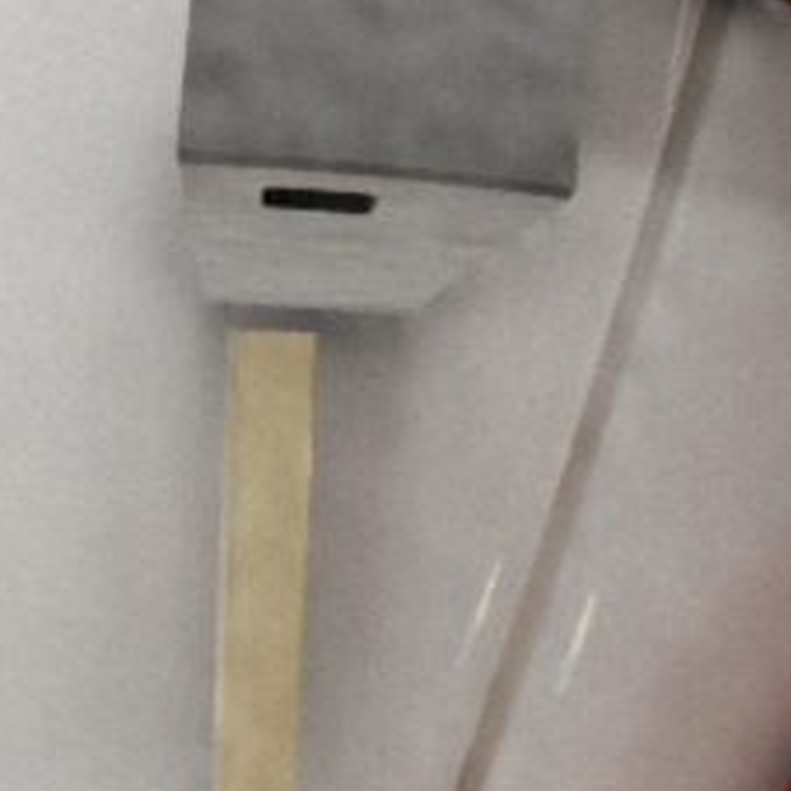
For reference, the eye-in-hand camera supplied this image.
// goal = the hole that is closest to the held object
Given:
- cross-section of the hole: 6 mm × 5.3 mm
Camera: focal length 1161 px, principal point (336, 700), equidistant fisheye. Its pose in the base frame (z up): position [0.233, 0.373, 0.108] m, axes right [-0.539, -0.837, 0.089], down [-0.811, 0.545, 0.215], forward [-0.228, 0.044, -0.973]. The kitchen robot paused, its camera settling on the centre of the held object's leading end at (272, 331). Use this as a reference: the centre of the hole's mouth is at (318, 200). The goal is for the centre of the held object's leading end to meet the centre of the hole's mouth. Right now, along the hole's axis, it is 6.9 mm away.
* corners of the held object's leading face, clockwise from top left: (226, 329), (303, 332), (320, 334), (238, 331)
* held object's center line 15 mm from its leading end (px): (260, 598)
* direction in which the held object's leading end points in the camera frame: [0.06, -0.94, -0.33]
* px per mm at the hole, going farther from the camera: 4.0
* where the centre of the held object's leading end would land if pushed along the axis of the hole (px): (280, 208)
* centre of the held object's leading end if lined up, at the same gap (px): (309, 329)
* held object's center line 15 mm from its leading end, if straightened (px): (255, 604)
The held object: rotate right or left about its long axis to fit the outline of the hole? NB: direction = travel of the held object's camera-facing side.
left
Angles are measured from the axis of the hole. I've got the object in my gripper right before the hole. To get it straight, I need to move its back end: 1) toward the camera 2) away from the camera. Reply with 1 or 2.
1
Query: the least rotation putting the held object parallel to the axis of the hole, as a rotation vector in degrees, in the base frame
[4, 5, -1]
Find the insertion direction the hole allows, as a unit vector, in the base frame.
[0.80, -0.60, 0.00]
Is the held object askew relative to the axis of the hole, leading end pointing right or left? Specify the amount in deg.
1 degree left
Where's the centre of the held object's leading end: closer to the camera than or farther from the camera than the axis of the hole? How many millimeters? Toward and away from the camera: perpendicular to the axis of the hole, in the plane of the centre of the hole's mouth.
2.5 mm farther
